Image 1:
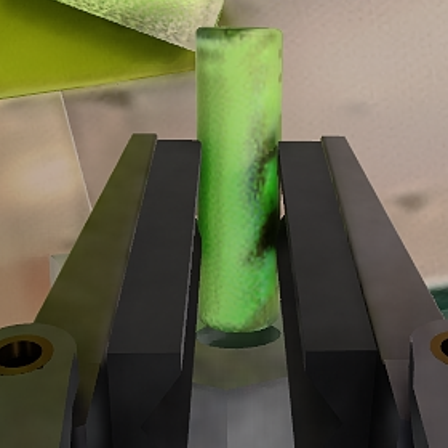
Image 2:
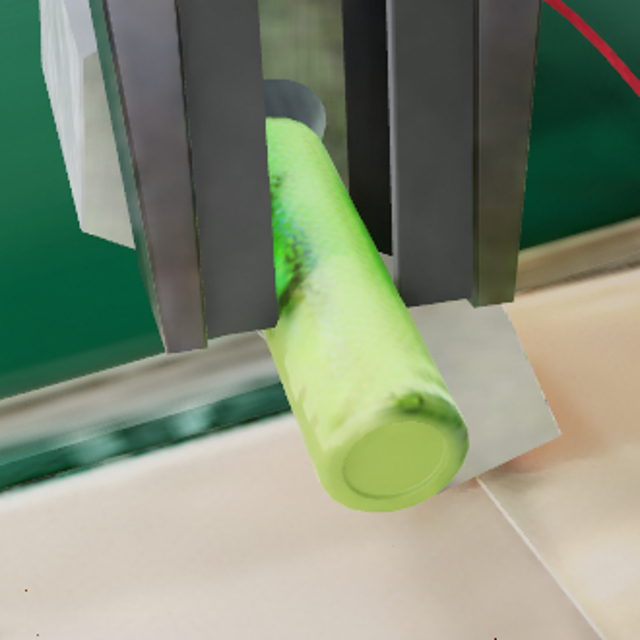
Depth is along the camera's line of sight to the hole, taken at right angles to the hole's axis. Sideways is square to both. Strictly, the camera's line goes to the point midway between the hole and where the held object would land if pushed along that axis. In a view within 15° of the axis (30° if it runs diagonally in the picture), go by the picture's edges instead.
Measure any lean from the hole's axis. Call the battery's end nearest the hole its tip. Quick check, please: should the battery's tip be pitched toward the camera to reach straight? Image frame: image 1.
Yes

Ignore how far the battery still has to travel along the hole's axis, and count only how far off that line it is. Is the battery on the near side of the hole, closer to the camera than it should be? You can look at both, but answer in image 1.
No

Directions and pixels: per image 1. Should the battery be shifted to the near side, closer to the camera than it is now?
Yes
